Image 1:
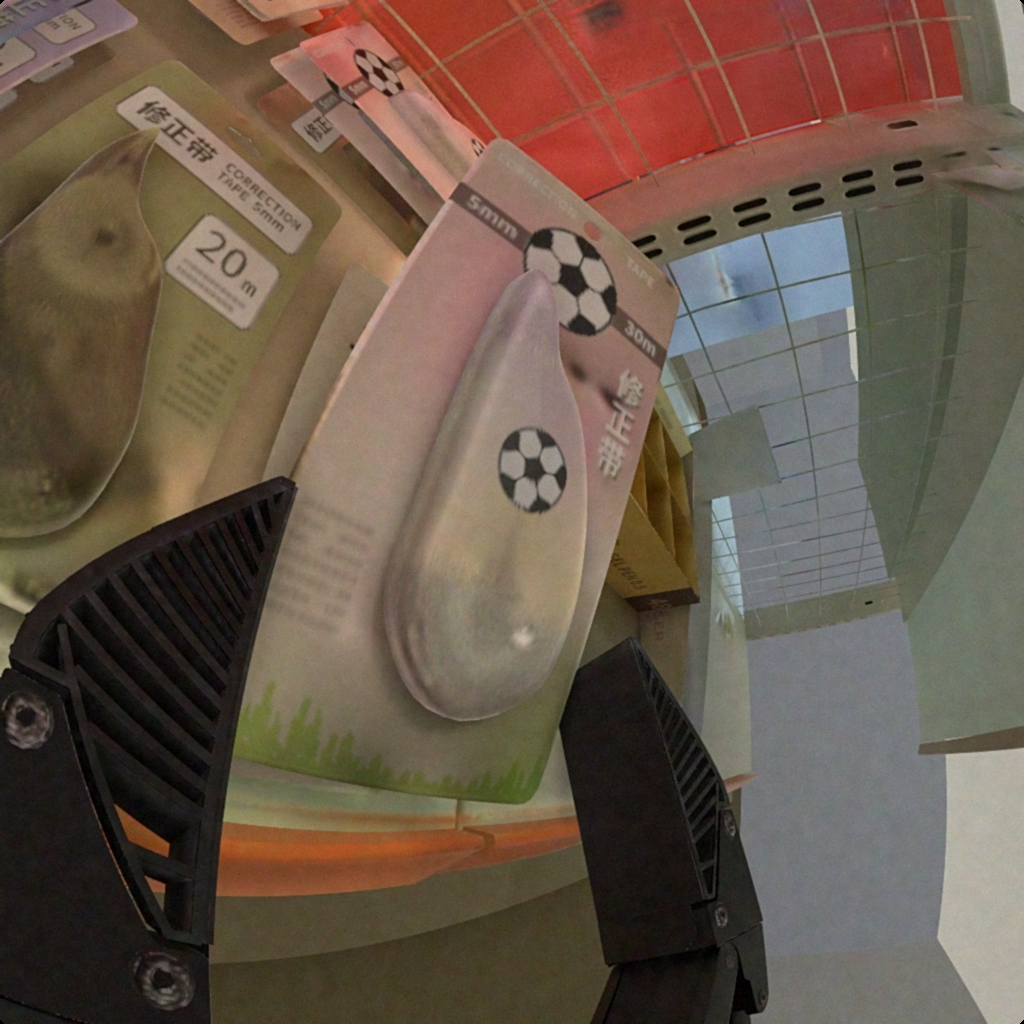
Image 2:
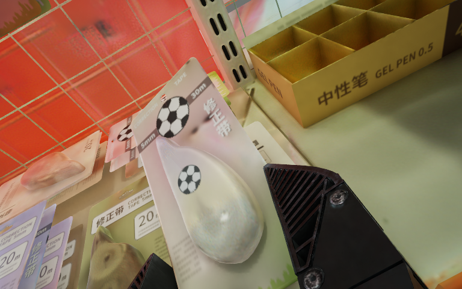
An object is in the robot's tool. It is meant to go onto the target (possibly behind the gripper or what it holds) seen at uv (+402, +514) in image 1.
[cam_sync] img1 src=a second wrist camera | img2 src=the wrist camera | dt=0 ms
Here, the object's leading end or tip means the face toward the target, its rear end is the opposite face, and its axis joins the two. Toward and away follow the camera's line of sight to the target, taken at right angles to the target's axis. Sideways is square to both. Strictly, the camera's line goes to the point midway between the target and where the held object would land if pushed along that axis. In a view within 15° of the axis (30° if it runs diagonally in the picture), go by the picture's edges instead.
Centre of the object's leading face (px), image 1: (511, 434)
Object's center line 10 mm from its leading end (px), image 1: (538, 426)
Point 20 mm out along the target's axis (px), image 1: (453, 499)
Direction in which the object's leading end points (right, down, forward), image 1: [-0.58, 0.05, 0.81]
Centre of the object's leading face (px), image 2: (197, 169)
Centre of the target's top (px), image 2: (247, 200)
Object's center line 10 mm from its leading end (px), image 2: (187, 165)
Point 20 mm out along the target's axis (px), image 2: (237, 185)
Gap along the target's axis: 49.8 mm
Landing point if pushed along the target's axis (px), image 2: (228, 209)
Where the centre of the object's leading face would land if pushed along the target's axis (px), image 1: (364, 486)
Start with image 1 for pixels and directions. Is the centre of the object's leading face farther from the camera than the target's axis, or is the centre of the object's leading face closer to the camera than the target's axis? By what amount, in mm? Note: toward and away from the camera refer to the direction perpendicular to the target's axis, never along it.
Closer, 11.8 mm
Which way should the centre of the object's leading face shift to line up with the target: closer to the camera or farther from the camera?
Farther
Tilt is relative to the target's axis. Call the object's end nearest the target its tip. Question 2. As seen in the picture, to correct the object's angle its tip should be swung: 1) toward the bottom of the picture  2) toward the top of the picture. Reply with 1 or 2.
1
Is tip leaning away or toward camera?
away
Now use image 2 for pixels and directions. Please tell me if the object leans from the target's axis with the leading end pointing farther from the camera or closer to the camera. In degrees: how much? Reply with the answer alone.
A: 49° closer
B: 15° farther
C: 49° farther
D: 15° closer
B
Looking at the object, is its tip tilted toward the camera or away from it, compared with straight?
away
